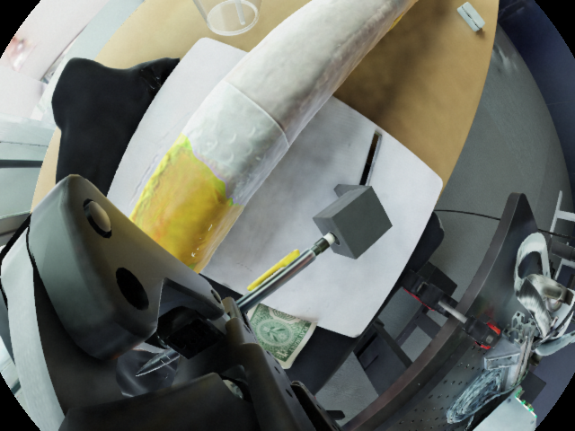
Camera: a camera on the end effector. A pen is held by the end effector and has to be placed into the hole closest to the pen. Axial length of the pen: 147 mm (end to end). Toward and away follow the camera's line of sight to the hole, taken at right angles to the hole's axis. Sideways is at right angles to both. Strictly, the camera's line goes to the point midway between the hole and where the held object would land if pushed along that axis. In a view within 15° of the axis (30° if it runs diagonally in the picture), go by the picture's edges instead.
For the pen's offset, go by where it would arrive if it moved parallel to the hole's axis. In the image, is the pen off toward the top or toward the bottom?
Top
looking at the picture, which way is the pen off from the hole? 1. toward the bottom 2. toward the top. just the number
2
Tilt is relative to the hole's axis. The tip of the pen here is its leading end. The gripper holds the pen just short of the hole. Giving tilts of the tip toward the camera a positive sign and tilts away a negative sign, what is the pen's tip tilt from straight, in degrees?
-6°
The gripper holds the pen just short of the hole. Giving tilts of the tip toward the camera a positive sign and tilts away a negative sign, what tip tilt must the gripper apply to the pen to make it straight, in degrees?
+6°
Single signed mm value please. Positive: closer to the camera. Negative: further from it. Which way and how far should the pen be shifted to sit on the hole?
-3.5
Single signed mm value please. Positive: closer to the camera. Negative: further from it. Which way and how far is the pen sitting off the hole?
3.5
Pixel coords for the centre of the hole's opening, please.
[334, 238]
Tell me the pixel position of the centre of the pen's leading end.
[331, 236]
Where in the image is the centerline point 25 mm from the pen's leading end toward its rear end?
[300, 262]
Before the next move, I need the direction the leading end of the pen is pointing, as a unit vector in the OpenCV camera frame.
[0.77, -0.55, 0.32]
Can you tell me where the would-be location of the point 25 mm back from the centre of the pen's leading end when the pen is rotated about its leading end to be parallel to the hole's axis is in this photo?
[299, 262]
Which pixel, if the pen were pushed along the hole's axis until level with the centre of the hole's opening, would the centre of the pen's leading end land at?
[334, 235]
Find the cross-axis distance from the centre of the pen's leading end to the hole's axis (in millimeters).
4.0
